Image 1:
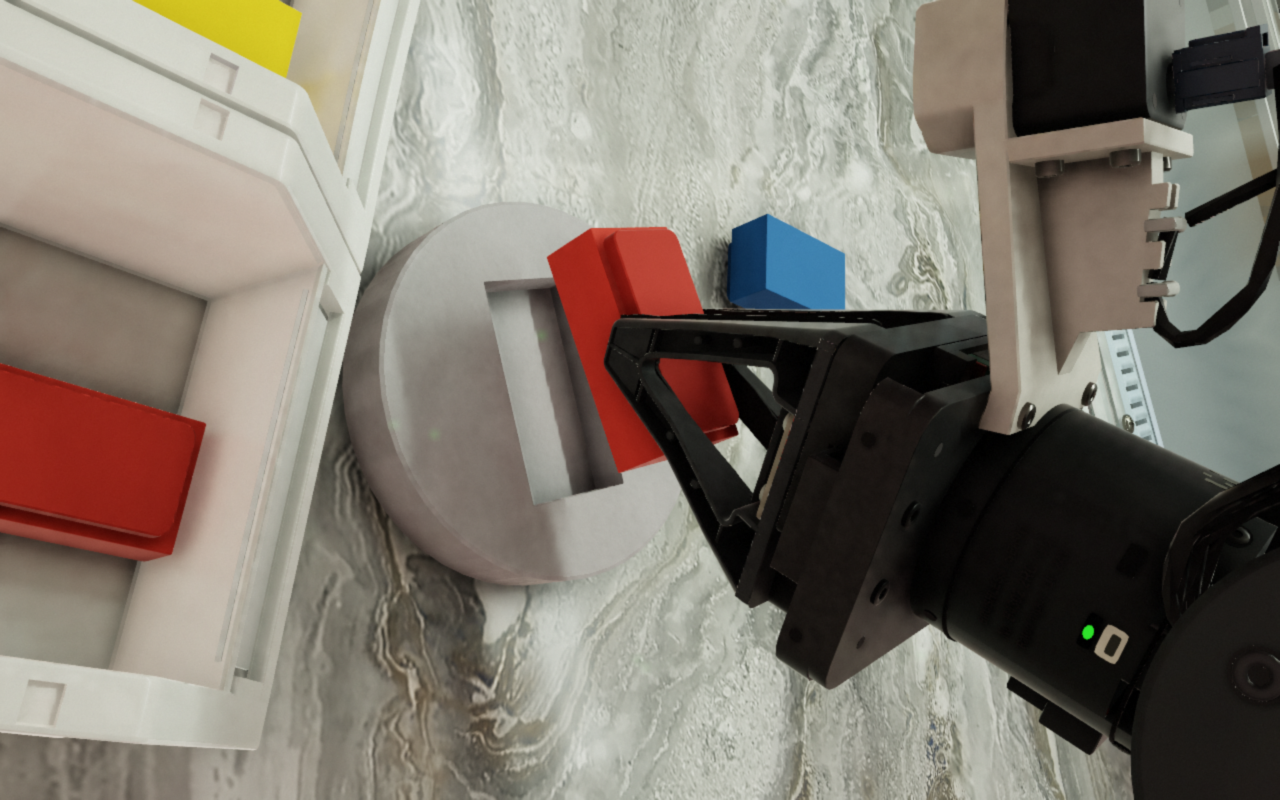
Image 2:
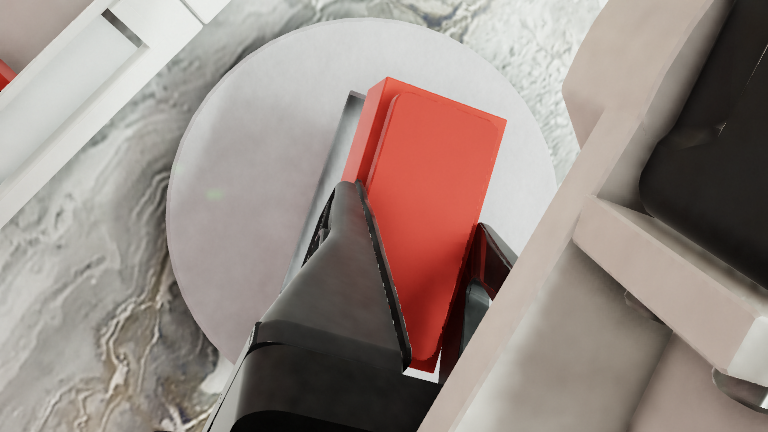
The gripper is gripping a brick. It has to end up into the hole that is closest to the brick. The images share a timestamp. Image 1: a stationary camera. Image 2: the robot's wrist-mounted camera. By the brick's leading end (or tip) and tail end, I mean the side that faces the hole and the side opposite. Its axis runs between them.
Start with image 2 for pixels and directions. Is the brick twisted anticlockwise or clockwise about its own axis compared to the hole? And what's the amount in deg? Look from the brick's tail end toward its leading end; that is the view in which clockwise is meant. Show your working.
Across its leading end, its midline runs from (354, 343) to (425, 108)
Matched to the hole, that would run from (351, 343) to (427, 109)
So it's rolled about 1° anticlockwise
Answer: Anticlockwise, 1°

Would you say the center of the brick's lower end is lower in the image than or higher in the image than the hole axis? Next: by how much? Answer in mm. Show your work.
Leading end at (390, 224), hole at (369, 219)
Gap along the axis ≈ 30.6 mm
Pushed straight in, it lands at (374, 214)
Its miss has a component of 4.8 px toward the top of the picture
Scale that way ≈ 3.32 px/mm
Offset = 4.8 / 3.32 = 1.4 mm
Answer: Higher, 1.4 mm

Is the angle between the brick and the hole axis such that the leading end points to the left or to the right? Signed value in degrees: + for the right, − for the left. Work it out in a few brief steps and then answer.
Leading end at (390, 224)
20 mm back along its center line: (411, 226)
If it were straight, that would be at (403, 233)
The difference has a component of 8.7 px to the right
At about 4.19 px/mm, that's 8.7 / 4.19 = 2.1 mm
Its tail end leans asin(2.1 / 20) = 6° that way, so its leading end points to the left
Answer: -6
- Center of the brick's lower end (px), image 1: (620, 357)
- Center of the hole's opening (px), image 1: (556, 385)
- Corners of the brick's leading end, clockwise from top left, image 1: (545, 256), (623, 253), (691, 453), (618, 473)
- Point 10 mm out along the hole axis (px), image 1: (575, 379)
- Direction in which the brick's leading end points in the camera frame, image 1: [-0.68, 0.31, 0.67]
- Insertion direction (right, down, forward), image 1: [-0.66, 0.19, 0.73]
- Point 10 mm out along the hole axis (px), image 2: (374, 222)
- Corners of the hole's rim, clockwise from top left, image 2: (350, 89), (463, 131), (388, 344), (274, 308)
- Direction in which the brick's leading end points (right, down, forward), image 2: [-0.24, -0.01, 0.97]
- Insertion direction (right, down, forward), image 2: [-0.14, -0.09, 0.99]
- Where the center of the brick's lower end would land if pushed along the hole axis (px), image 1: (557, 379)
